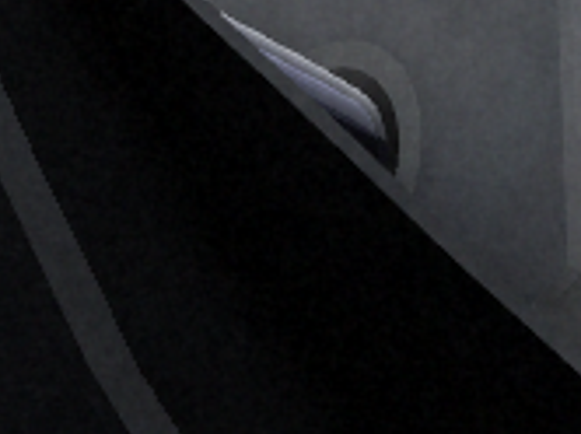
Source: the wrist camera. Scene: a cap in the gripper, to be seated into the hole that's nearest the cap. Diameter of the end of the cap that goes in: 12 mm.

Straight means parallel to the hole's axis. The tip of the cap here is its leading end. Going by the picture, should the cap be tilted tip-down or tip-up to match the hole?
tip-up
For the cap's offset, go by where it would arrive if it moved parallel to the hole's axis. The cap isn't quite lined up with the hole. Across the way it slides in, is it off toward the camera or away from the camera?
toward
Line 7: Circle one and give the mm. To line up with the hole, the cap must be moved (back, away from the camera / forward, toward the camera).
Back, away from the camera, 4 mm
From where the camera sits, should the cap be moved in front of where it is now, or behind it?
behind
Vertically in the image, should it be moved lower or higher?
Higher
